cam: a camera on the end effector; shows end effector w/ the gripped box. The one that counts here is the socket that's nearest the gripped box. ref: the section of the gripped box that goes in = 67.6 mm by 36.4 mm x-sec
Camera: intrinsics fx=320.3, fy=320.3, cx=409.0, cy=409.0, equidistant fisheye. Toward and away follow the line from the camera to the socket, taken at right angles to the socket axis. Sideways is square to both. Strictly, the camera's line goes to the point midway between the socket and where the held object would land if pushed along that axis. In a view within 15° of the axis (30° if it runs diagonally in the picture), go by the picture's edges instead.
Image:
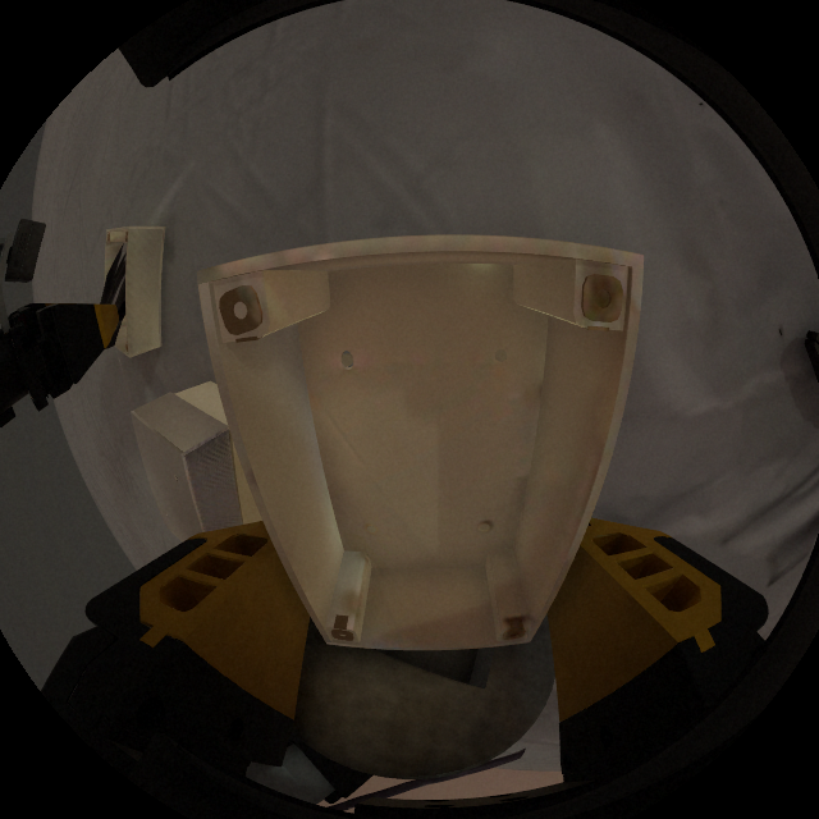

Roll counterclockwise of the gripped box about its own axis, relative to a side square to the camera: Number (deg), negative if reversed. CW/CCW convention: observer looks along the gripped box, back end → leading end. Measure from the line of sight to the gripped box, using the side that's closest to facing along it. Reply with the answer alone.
0

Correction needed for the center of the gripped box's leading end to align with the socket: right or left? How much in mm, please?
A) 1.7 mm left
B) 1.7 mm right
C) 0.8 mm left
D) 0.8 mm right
A

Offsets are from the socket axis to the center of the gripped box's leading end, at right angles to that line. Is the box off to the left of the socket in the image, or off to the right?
It's off to the right.

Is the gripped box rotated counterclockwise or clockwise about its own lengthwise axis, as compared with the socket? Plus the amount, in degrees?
counterclockwise, 18°

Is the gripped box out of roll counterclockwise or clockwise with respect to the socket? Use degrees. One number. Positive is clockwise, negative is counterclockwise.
-18

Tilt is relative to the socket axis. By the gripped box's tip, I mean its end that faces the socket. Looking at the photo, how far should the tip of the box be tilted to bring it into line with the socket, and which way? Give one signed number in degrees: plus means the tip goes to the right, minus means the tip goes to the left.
-13°

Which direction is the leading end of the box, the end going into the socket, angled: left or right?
right

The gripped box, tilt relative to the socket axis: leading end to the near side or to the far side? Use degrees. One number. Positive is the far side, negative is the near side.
7
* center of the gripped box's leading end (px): [428, 605]
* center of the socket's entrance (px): [414, 620]
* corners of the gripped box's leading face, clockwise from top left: [344, 564], [512, 562], [529, 642], [327, 644]
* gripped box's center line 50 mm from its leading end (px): [427, 511]
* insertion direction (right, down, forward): [-0.21, 0.87, 0.44]
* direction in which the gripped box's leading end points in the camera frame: [0.05, 0.89, 0.45]
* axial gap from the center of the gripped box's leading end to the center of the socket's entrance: 14.0 mm
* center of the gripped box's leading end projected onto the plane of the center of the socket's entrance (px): [419, 621]
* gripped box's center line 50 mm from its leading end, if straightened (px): [477, 512]
